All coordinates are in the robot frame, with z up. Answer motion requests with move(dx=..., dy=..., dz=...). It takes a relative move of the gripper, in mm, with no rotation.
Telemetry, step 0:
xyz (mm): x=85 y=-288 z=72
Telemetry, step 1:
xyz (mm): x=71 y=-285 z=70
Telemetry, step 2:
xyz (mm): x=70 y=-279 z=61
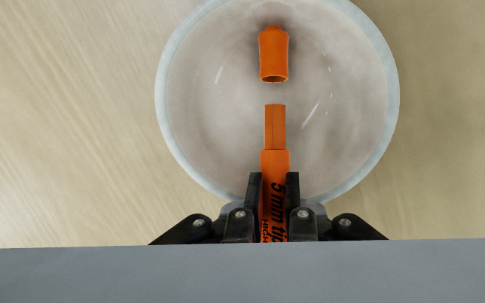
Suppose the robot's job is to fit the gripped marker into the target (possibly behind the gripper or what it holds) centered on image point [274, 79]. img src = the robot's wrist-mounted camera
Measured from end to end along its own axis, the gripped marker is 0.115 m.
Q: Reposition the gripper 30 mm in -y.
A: move(dx=0, dy=-30, dz=0)

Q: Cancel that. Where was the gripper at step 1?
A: x=71 y=-285 z=70

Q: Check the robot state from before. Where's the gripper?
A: x=70 y=-279 z=61
